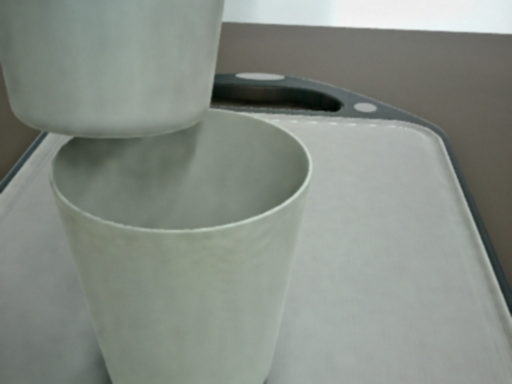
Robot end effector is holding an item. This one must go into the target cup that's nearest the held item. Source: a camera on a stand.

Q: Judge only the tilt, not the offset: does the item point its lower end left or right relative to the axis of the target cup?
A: left
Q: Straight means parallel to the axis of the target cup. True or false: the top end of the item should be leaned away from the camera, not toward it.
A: False
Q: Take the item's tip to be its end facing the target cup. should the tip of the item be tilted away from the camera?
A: yes
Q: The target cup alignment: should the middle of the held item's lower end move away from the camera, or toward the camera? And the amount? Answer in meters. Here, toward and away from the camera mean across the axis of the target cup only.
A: toward, 0.014 m
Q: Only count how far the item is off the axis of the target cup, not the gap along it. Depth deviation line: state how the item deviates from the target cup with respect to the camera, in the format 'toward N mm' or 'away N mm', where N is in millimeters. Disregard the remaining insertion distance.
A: away 14 mm
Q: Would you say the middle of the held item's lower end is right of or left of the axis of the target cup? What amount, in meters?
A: left, 0.019 m
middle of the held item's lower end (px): [113, 119]
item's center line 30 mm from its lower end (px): [110, 16]
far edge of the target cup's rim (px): [174, 109]
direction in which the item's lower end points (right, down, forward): [-0.04, 0.95, 0.31]
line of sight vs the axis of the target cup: 62°
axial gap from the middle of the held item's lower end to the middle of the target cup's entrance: 0.008 m
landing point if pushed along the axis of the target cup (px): [116, 143]
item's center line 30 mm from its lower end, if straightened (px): [102, 21]
